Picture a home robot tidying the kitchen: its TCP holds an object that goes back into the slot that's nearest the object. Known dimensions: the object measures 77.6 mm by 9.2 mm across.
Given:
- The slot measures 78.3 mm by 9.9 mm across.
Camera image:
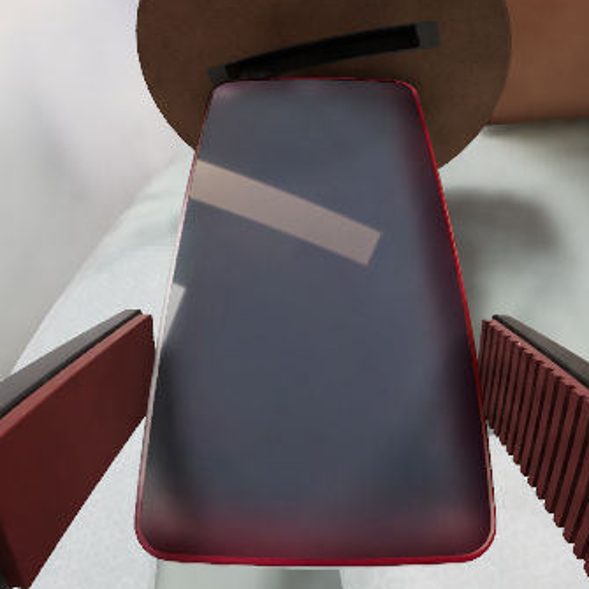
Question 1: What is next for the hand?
Swing the object's rear end 6 deg left and 7 deg to the near side, pivoting on its leading end. Roll it 16 deg counterclockwise, as seen from its rear end. Move the object 0.011 m to the near side. Then guide it straight in.
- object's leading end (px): [313, 86]
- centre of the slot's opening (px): [320, 52]
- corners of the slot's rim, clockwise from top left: [223, 65], [416, 24], [421, 47], [232, 85]
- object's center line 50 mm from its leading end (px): [314, 163]
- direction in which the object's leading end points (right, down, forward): [0.02, -0.92, 0.39]
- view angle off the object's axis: 31 deg
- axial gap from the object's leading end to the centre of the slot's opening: 0.010 m
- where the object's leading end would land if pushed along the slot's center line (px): [315, 76]
